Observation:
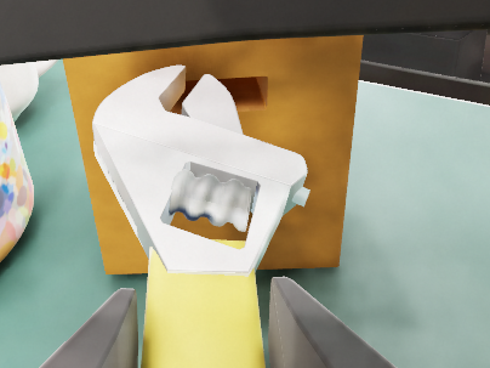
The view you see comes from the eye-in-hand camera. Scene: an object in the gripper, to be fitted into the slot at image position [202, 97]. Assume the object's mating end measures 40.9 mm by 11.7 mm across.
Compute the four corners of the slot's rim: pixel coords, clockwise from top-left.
[136, 83], [267, 75], [267, 110], [141, 117]
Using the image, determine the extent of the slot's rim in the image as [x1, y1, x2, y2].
[136, 75, 267, 117]
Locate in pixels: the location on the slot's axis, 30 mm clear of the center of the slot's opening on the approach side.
[206, 150]
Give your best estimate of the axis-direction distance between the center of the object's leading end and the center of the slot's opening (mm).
4.7
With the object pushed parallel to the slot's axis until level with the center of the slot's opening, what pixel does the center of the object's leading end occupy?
[175, 71]
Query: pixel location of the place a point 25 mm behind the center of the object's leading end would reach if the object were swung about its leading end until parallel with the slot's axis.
[173, 118]
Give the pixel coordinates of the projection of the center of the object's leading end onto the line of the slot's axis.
[203, 104]
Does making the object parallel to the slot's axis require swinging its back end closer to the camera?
yes
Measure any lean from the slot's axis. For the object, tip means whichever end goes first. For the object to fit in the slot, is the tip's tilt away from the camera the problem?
No
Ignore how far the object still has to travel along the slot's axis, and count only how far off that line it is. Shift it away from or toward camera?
Away
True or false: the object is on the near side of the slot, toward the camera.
True
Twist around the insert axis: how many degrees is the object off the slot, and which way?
6°, clockwise
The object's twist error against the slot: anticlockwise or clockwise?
The twist error is clockwise.
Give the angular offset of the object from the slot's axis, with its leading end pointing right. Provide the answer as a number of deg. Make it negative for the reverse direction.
1
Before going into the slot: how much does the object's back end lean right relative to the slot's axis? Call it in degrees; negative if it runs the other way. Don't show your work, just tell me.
-1
